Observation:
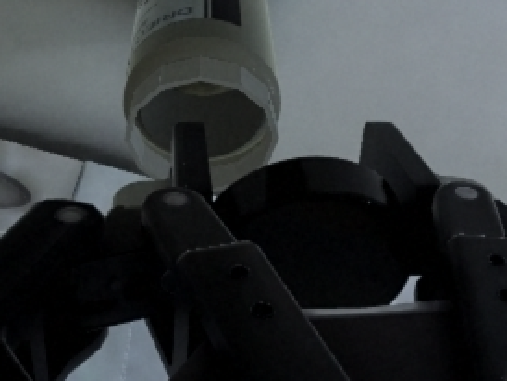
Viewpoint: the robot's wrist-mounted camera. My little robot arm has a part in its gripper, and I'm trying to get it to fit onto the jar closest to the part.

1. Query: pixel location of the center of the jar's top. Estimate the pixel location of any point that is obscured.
(201, 139)
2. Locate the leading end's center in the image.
(300, 238)
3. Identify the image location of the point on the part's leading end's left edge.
(196, 249)
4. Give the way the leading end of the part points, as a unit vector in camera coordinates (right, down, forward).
[-0.01, -0.50, 0.87]
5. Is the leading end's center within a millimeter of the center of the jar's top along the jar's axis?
No
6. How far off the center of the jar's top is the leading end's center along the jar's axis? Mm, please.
35.5 mm
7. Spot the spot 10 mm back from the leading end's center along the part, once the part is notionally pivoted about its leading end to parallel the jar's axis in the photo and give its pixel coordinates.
(305, 274)
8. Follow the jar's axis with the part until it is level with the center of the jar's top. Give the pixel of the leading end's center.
(287, 131)
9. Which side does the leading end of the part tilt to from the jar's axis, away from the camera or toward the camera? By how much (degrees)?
Away, 4 degrees
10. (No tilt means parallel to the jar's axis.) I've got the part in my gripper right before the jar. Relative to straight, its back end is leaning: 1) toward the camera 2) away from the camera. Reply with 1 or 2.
1
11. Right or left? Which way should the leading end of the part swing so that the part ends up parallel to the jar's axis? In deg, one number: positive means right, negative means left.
4
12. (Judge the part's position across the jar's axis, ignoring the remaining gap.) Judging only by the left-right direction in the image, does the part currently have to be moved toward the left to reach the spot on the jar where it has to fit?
Yes
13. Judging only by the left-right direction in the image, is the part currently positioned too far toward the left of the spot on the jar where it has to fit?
No
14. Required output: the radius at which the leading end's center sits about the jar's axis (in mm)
21.6 mm
